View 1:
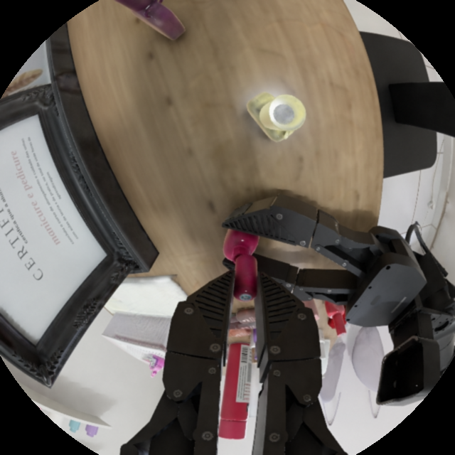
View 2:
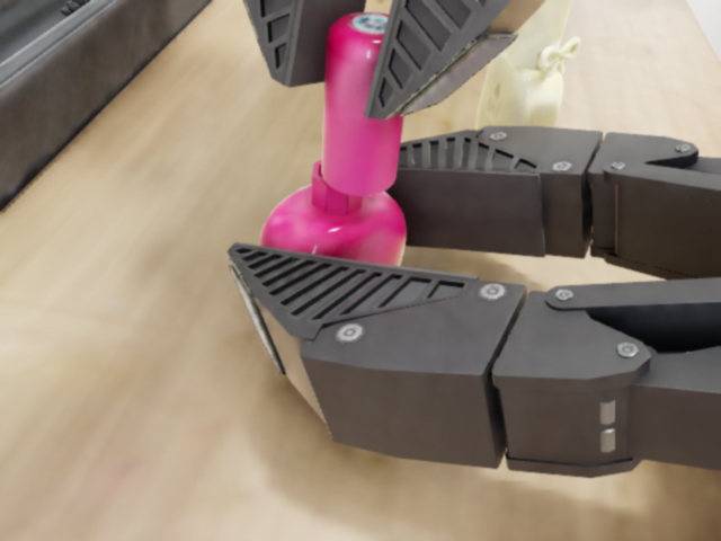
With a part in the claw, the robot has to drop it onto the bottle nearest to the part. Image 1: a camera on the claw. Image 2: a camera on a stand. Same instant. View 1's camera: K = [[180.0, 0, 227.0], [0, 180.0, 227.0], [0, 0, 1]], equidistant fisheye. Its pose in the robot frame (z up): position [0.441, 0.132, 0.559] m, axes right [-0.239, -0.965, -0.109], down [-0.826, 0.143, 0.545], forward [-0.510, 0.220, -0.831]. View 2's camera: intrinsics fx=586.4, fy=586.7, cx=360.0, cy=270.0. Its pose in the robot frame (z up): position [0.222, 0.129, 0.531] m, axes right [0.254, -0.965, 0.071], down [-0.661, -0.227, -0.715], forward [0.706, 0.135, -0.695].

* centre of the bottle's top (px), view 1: [239, 259]
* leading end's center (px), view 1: [246, 261]
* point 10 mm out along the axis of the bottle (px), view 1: [238, 267]
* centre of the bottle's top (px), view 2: [338, 171]
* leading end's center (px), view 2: [358, 174]
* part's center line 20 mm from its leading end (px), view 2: [365, 99]
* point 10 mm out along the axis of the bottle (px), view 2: [340, 135]
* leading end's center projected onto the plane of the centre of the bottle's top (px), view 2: [358, 180]
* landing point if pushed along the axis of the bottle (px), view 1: [246, 260]

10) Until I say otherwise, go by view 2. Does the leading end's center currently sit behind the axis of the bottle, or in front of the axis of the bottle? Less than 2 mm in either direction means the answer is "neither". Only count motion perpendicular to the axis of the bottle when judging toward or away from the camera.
in front

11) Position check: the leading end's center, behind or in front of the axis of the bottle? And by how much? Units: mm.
in front, 3.2 mm

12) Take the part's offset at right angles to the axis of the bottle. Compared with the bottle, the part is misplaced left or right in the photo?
Right

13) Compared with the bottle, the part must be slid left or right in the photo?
Left

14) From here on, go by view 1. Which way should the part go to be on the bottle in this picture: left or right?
left

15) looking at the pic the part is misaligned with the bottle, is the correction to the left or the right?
to the left
